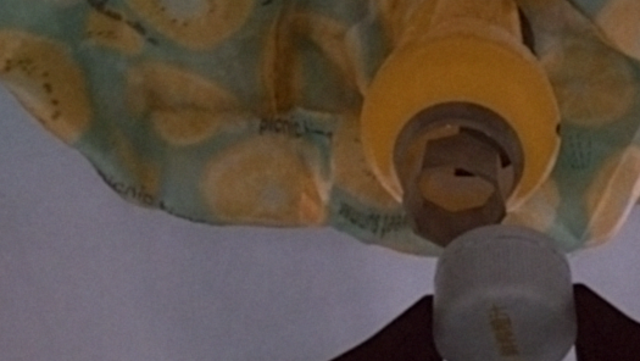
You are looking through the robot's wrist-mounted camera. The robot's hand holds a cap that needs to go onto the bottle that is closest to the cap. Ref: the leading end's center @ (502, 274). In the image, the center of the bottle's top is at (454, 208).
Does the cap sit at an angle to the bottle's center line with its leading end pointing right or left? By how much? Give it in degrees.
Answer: 2° left
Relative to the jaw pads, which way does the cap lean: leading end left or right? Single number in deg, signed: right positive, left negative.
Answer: -1
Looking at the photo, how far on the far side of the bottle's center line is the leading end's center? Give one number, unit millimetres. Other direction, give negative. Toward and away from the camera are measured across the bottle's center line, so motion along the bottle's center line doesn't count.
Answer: 7.4
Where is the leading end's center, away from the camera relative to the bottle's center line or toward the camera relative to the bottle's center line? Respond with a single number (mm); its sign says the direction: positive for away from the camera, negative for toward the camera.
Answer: 7.4
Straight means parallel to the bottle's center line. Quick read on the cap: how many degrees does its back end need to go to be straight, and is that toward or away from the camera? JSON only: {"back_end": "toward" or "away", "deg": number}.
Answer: {"back_end": "toward", "deg": 7}
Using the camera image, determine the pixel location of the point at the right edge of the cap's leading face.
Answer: (569, 274)
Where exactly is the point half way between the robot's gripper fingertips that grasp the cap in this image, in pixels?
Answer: (505, 312)
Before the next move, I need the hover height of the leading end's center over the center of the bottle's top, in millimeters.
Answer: 16.0
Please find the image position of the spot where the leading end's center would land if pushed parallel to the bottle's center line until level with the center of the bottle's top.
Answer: (501, 234)
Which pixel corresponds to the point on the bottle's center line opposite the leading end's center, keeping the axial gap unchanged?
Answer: (451, 246)
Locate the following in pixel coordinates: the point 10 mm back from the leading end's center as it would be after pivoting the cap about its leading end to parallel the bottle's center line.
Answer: (503, 303)
